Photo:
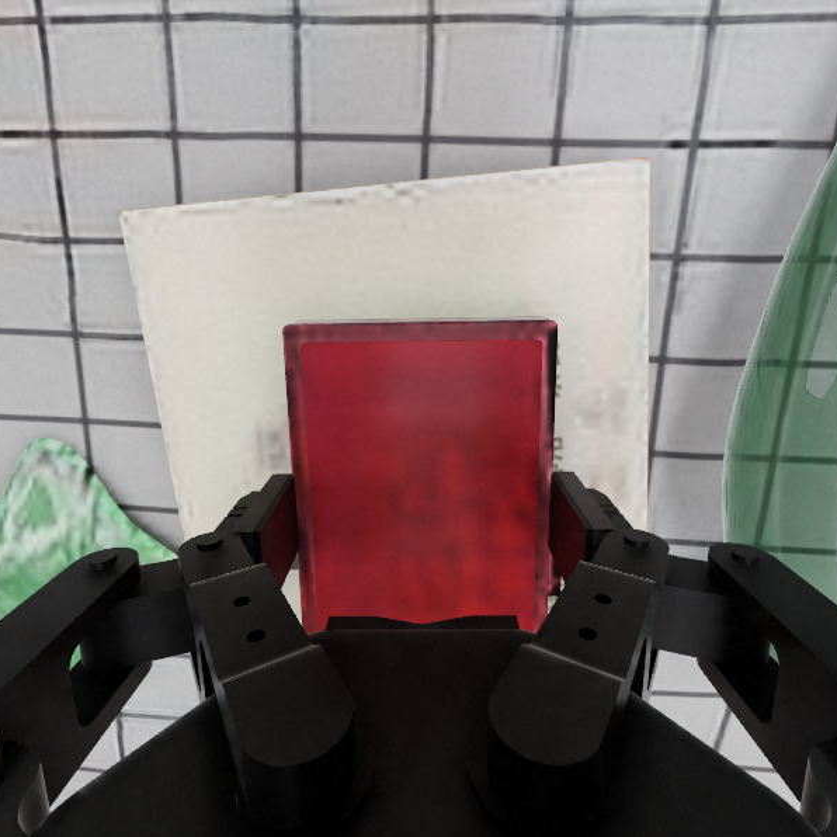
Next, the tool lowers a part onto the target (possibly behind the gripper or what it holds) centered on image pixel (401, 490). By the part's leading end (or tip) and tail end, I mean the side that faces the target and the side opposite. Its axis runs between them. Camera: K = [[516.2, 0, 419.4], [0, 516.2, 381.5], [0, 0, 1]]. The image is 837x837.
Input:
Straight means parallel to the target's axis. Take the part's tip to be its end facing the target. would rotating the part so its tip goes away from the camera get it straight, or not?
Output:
no
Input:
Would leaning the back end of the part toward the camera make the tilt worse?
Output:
Yes
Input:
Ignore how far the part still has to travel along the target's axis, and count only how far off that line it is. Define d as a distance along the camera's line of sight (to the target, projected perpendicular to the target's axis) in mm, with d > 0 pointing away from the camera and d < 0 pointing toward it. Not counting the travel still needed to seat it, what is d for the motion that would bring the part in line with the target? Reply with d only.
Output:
2.8
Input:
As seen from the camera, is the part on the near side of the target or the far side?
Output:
near
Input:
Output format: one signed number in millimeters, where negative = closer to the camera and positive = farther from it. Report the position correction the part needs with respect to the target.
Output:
2.8
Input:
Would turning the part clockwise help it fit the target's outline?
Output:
No.
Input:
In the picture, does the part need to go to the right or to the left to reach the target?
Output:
It needs to go to the left.
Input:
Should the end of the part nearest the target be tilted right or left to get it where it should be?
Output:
right
